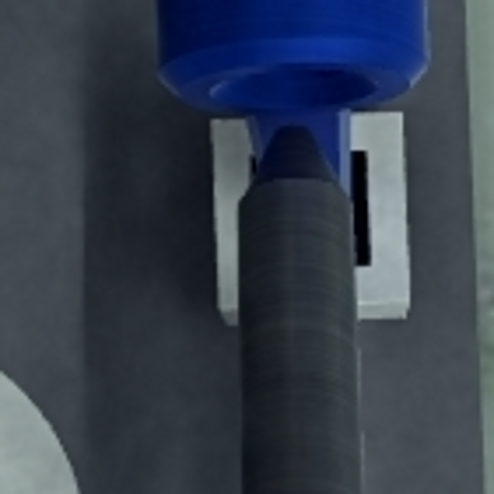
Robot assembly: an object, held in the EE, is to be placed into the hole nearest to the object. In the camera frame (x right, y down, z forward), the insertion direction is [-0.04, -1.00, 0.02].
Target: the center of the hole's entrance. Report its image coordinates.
[294, 90]

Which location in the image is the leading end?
[292, 134]

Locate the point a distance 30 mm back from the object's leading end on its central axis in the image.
[299, 389]

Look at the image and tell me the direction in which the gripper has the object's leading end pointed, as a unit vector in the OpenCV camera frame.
[-0.02, -0.92, 0.40]

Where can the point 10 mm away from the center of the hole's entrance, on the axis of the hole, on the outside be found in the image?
[298, 186]

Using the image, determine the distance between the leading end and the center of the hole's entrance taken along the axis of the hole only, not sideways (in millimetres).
4.1 mm

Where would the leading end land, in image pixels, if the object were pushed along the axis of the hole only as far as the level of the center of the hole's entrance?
[291, 95]

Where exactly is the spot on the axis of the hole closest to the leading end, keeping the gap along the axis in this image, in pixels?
[295, 129]

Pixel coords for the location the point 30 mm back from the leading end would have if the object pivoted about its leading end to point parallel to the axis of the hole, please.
[304, 420]

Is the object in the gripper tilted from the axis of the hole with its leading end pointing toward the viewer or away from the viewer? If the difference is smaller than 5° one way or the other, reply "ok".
away

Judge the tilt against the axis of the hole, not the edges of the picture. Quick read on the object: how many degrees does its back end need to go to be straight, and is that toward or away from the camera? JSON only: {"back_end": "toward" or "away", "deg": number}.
{"back_end": "away", "deg": 23}

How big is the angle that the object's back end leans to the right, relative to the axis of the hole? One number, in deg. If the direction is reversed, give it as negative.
-1

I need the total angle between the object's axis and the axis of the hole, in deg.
23°
